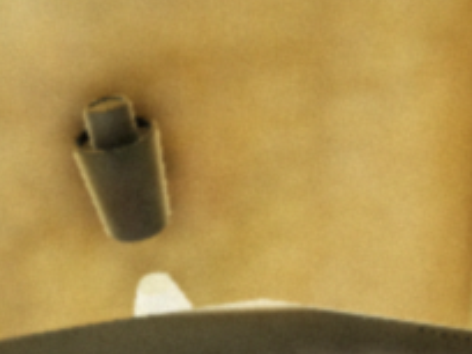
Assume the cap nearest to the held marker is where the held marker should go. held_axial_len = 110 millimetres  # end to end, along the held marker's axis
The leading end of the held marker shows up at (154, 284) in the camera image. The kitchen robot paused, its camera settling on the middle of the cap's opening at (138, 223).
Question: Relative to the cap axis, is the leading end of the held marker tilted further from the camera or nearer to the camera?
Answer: nearer

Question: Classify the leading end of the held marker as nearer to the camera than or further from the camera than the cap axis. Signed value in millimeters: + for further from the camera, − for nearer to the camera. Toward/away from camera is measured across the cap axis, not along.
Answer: -8.6

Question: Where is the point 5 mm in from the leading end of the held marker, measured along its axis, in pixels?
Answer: (158, 299)

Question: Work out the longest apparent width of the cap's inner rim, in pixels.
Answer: 62 px

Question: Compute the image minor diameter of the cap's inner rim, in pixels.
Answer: 31 px

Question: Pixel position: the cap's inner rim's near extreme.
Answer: (142, 239)

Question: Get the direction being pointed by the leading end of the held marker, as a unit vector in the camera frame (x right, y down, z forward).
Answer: [-0.17, -0.82, -0.55]

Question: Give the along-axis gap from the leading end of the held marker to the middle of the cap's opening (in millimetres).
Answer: 12.0 mm

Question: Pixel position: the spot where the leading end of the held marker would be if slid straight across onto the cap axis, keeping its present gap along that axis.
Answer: (149, 264)

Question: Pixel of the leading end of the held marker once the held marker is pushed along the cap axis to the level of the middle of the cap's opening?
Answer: (143, 242)
